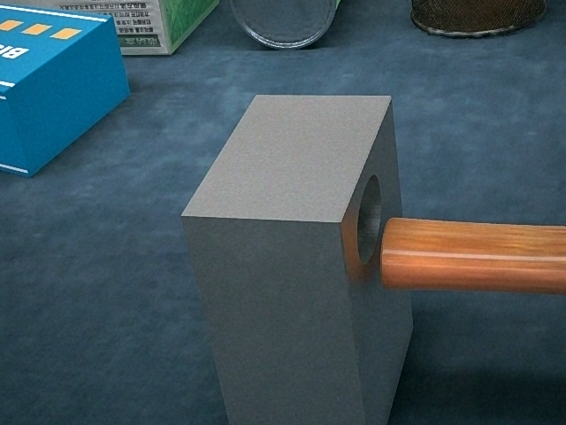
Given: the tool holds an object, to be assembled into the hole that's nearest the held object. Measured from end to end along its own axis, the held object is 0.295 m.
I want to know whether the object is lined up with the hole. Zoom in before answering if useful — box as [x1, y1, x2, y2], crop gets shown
[276, 110, 566, 400]
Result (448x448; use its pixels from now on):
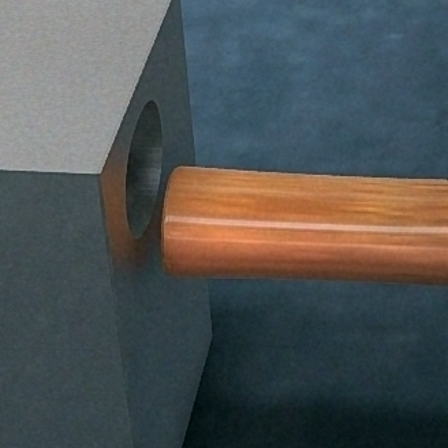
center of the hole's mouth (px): (144, 169)
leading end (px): (168, 221)
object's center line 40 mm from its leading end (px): (359, 228)
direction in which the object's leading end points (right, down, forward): [-0.98, -0.03, 0.21]
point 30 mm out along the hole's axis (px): (288, 175)
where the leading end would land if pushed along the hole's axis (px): (151, 220)
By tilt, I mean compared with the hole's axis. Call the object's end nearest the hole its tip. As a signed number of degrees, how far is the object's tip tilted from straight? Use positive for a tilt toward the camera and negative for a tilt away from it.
+5°
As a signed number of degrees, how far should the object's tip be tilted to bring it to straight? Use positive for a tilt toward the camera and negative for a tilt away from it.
-5°
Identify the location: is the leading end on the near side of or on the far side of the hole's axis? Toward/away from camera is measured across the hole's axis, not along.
far side
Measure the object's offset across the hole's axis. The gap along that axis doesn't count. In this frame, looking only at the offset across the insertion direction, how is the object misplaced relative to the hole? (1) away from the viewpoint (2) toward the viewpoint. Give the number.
1
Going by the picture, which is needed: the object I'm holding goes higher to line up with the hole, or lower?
higher
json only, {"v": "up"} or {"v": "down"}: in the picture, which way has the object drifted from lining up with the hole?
{"v": "down"}
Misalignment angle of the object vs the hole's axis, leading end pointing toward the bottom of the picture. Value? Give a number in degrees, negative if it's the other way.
1
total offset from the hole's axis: 14 mm
